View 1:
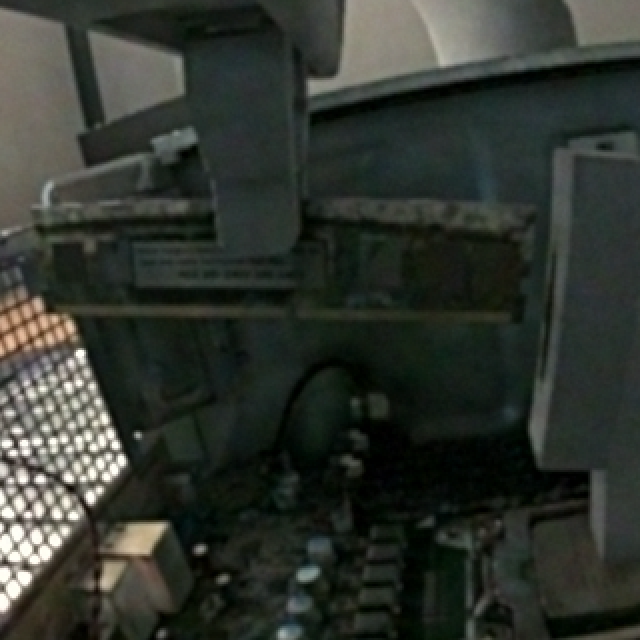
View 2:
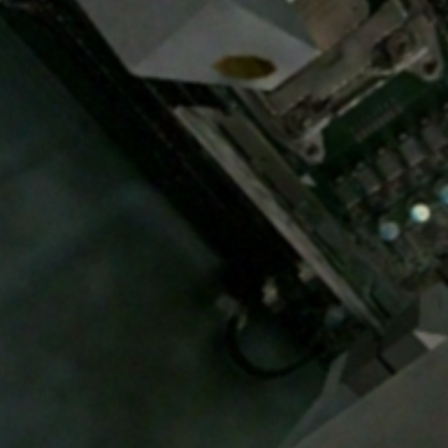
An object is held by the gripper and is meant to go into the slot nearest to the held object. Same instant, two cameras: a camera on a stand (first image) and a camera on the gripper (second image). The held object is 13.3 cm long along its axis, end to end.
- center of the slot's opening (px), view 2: x=250, y=68
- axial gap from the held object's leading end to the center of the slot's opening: 4.3 mm
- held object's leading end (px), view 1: x=529, y=266
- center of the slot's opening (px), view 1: x=548, y=320
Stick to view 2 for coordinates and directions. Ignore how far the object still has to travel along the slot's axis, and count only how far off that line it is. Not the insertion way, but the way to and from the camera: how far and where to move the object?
7.8 mm farther from the camera
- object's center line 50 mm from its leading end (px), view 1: x=335, y=260
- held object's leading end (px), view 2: x=211, y=110
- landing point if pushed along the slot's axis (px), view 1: x=545, y=266
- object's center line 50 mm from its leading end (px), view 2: x=362, y=282
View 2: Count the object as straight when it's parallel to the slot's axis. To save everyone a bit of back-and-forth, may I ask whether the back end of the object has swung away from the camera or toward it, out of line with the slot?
Toward
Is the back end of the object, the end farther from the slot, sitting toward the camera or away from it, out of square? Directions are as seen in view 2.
Toward the camera
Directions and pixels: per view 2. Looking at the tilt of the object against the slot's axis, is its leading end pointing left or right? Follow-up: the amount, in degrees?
left, 6.3 degrees
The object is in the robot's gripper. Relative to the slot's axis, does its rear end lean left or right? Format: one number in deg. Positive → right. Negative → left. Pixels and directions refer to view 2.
6.3
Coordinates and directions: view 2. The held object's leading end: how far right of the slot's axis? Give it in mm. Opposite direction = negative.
-12.5
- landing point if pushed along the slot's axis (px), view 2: x=198, y=93
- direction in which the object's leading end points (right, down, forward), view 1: [1.00, 0.02, -0.05]
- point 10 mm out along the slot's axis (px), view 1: x=509, y=318
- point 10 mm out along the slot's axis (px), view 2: x=276, y=106
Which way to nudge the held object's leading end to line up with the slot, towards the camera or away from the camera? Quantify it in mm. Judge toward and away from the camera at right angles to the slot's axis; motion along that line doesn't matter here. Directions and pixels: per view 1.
towards, 6.1 mm
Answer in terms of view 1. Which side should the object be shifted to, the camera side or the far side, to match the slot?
The camera side, 6.1 mm.
